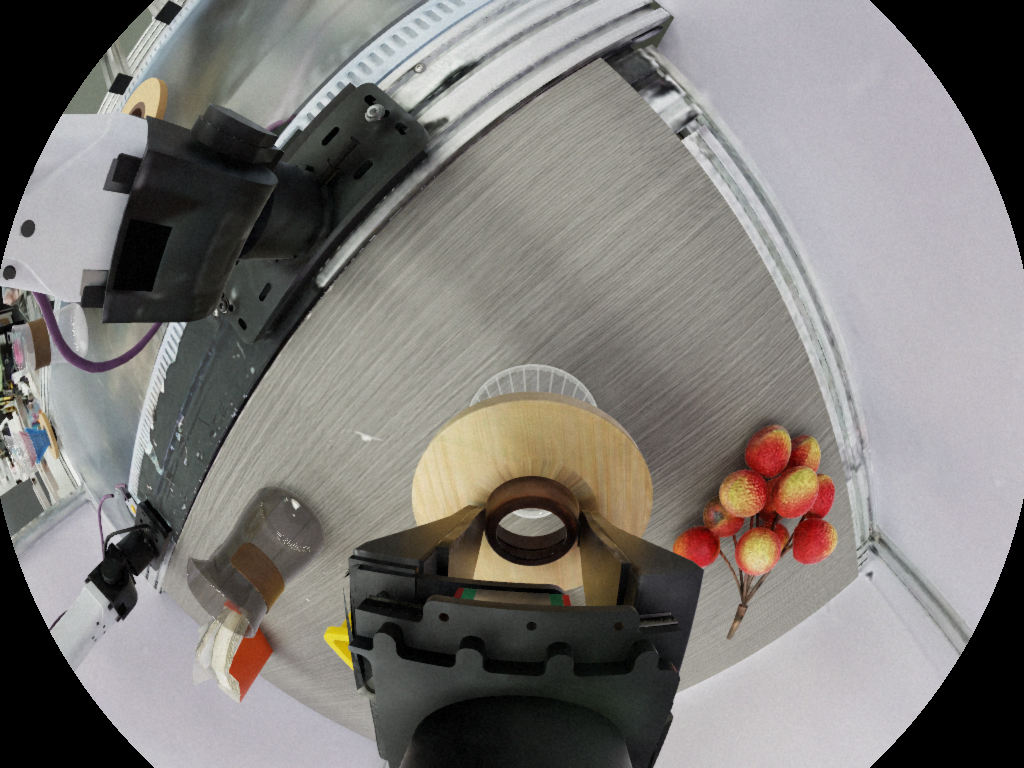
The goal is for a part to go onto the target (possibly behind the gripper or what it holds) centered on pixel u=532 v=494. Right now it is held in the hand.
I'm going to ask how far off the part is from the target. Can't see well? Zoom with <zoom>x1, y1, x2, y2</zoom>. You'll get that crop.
<zoom>340, 340, 730, 730</zoom>
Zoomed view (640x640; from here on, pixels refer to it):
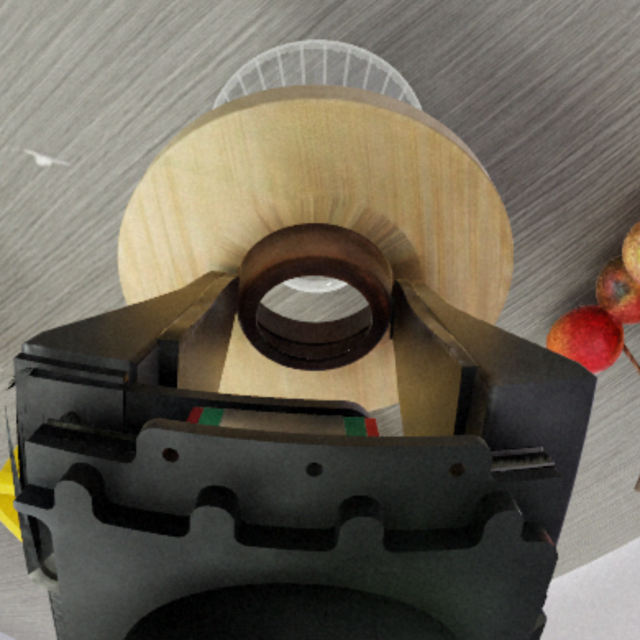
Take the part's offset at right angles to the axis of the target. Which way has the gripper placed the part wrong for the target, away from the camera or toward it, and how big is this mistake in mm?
Away from the camera, 4.0 mm.
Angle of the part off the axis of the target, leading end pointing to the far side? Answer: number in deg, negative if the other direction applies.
1
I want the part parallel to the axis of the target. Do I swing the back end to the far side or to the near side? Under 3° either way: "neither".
neither
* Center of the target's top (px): (316, 252)
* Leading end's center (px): (315, 265)
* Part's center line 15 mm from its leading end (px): (314, 294)
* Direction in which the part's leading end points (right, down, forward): [0.06, -0.29, 0.96]
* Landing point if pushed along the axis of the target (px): (315, 263)
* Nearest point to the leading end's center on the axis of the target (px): (316, 255)
